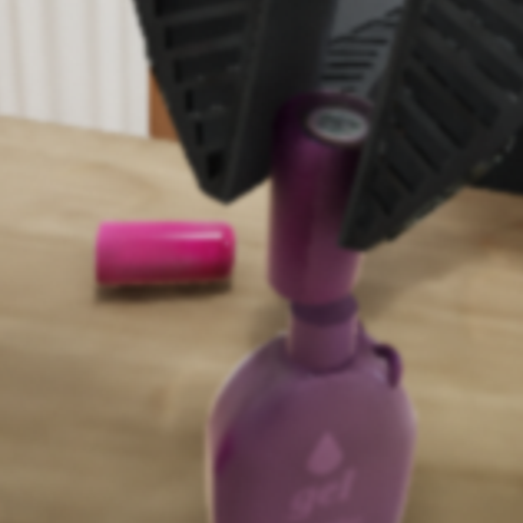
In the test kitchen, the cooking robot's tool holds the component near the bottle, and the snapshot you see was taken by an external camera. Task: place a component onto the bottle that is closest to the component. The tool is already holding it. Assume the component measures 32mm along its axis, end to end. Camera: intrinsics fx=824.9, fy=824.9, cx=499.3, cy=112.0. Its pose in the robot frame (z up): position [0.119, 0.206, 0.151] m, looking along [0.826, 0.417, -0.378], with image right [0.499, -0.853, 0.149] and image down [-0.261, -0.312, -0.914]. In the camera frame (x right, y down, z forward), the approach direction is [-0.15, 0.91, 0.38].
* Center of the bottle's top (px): x=324, y=305
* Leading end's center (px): x=311, y=274
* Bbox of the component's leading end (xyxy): [264, 243, 357, 307]
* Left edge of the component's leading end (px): x=264, y=270
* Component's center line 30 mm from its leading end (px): x=333, y=125
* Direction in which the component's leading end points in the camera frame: [-0.22, 0.84, 0.50]
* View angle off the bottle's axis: 54°
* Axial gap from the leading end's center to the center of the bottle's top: 5.6 mm
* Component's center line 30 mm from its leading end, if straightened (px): x=323, y=110
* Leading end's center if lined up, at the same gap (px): x=326, y=277
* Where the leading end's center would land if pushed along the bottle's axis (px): x=309, y=302
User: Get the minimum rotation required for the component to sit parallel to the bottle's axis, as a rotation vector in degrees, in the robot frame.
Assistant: [-8, 5, 0]
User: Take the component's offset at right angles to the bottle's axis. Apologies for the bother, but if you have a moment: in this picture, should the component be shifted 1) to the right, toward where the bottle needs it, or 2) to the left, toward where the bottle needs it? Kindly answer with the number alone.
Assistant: 1
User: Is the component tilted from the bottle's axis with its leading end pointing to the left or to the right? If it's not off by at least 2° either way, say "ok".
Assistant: Left
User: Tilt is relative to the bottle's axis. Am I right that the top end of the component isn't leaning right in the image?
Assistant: No
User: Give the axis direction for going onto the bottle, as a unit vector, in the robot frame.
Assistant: [0.00, 0.00, -1.00]
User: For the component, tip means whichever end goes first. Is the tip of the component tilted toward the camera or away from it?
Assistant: away
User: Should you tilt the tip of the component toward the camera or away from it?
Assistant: toward
